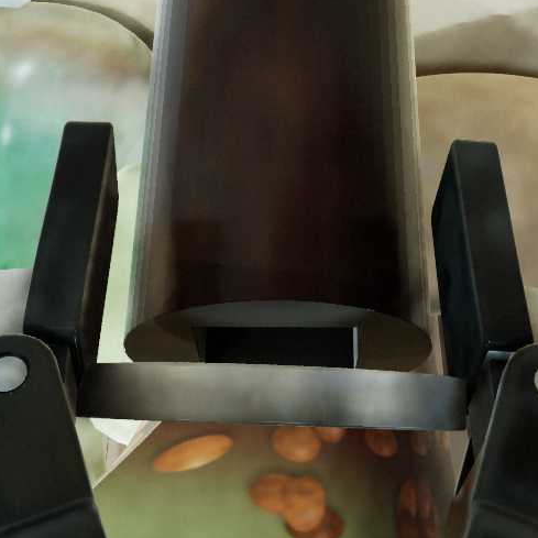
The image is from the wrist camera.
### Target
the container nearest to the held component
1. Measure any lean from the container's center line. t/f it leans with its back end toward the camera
false
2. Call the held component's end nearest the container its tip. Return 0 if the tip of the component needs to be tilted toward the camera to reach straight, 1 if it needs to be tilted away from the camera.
1
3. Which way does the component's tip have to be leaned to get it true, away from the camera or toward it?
Away
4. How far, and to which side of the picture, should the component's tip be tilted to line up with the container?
2° to the left
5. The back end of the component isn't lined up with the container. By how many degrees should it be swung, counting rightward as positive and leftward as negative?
+2°
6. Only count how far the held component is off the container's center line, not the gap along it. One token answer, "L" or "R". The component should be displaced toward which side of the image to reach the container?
R
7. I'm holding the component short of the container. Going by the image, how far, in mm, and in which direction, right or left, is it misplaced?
0.7 mm, left
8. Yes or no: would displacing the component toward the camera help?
No
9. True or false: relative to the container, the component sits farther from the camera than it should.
False
